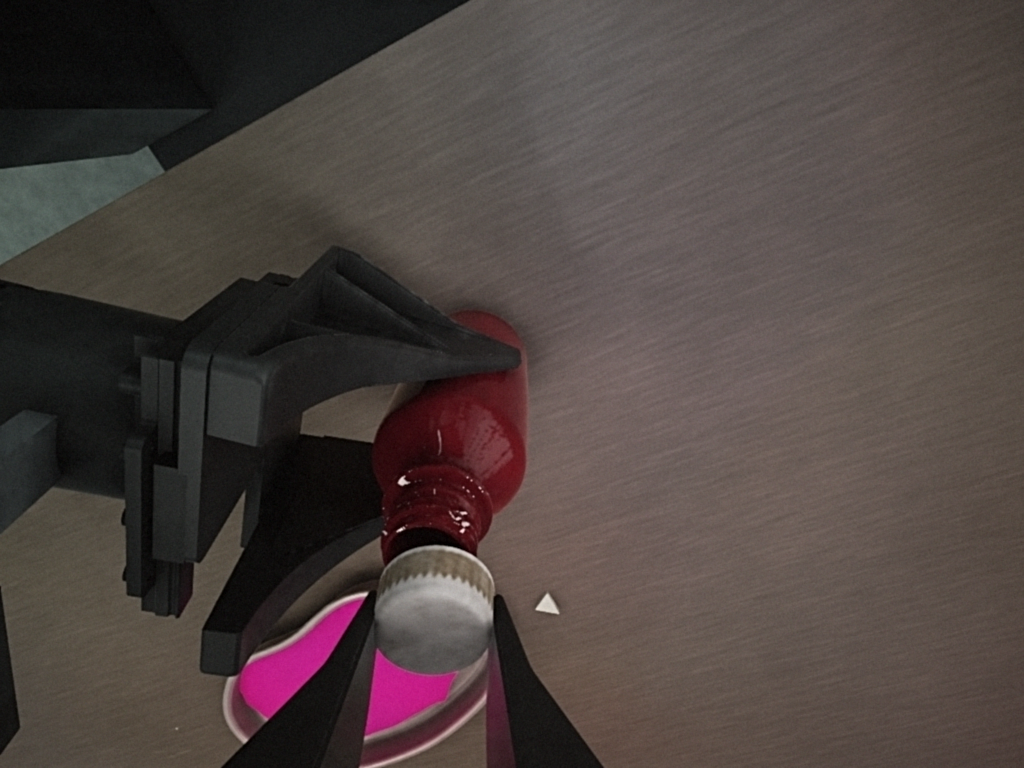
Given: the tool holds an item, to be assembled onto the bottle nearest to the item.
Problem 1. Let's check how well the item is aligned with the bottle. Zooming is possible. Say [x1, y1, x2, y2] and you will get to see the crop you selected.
[340, 450, 560, 670]
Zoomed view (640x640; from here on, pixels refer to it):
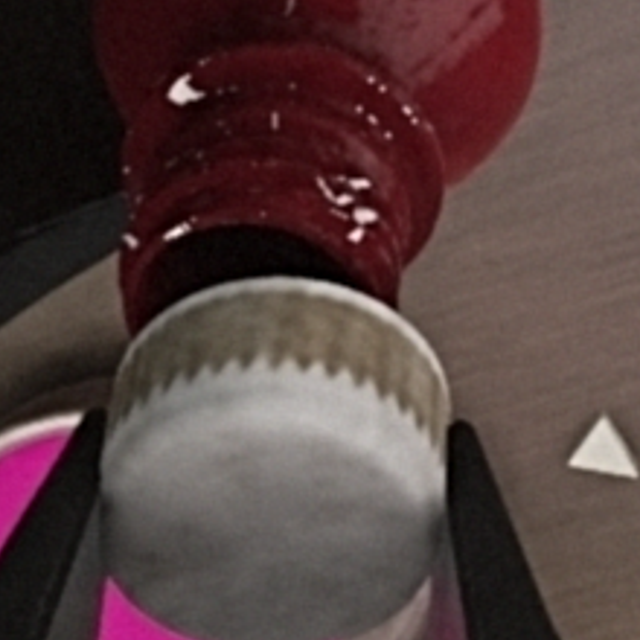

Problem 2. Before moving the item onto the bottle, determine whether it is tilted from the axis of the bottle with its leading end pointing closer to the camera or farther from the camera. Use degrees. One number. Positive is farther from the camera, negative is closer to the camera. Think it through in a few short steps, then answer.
Leading end at [282, 406]
10 mm back along its center line: [272, 493]
If it were straight, that would be at [265, 493]
The difference has a component of 1.5 px closer to the camera
At about 8.48 px/mm, that's 1.5 / 8.48 = 0.2 mm
Its tail end leans asin(0.2 / 10) = 1° that way, so its leading end points farther from the camera
Answer: 1

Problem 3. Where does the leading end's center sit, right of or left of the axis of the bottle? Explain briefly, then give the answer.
Leading end at [282, 406], bottle at [250, 316]
Gap along the axis ≈ 6.4 mm
Pushed straight on, it lands at [292, 355]
Its miss has a component of 49.3 px right
Scale that way ≈ 10.69 px/mm
Offset = 49.3 / 10.69 = 4.6 mm
Answer: right

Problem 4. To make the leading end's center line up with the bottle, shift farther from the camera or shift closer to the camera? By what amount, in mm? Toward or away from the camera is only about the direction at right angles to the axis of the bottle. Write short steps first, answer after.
Leading end at [282, 406], bottle at [250, 316]
Gap along the axis ≈ 6.4 mm
Pushed straight on, it lands at [292, 355]
Its miss has a component of 31.0 px farther from the camera
Scale that way ≈ 8.15 px/mm
Offset = 31.0 / 8.15 = 3.8 mm
Answer: 3.8 mm closer

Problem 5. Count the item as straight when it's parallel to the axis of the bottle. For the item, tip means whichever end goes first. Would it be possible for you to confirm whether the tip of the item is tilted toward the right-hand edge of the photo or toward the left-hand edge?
It is tilted toward the left-hand edge.

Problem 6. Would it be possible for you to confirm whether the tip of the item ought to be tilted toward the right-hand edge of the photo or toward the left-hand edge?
It ought to be tilted toward the right-hand edge.

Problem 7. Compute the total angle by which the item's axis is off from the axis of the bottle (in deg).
4
